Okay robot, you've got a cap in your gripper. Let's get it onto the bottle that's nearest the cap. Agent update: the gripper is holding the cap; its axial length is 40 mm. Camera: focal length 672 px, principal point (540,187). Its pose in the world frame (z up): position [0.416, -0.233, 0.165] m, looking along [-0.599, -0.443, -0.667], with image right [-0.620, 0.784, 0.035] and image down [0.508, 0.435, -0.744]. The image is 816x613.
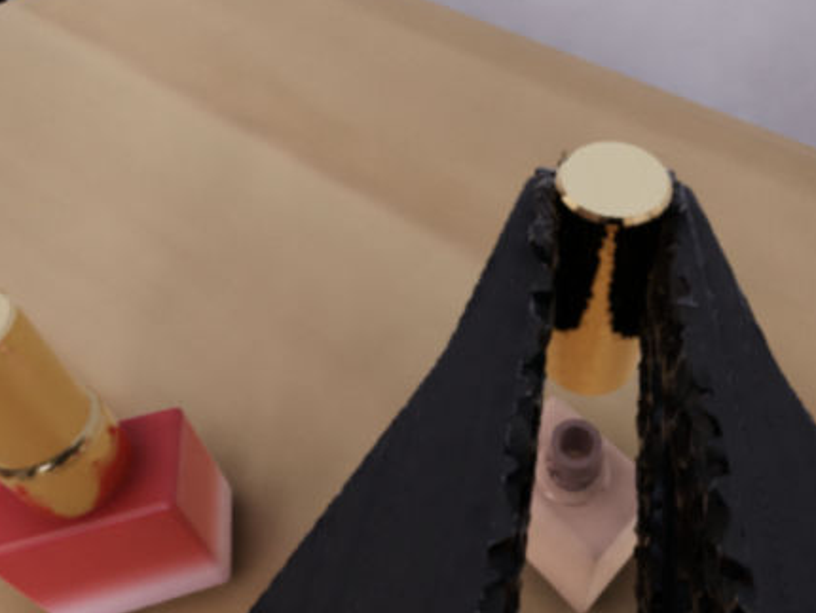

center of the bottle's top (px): (576,442)
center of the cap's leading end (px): (588,350)
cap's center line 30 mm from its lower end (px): (606,229)
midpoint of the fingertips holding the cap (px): (605,198)
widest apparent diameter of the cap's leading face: 99 px
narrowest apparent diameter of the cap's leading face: 86 px
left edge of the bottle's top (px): (549,437)
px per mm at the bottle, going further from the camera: 4.9
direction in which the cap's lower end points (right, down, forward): [-0.03, 0.70, 0.71]
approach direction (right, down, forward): [-0.04, 0.74, 0.67]
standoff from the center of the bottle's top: 29.1 mm
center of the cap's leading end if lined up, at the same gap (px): (589,354)
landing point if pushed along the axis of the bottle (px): (576,438)
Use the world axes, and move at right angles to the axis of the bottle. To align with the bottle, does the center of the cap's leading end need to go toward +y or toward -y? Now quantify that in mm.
+y, 0.5 mm
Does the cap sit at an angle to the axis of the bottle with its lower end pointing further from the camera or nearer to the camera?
further
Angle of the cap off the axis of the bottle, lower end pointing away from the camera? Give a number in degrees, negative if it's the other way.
3.6
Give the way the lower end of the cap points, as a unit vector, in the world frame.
[-0.05, -0.03, -1.00]
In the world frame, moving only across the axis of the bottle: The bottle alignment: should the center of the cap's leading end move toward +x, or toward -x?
+x
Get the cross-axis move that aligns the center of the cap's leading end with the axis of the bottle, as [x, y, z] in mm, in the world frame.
[0.7, 0.5, 0.0]
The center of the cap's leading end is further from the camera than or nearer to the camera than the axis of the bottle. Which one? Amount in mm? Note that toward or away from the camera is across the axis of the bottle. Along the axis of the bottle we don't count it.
further, 0.8 mm
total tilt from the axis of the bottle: 3.7°
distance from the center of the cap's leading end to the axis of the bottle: 0.8 mm
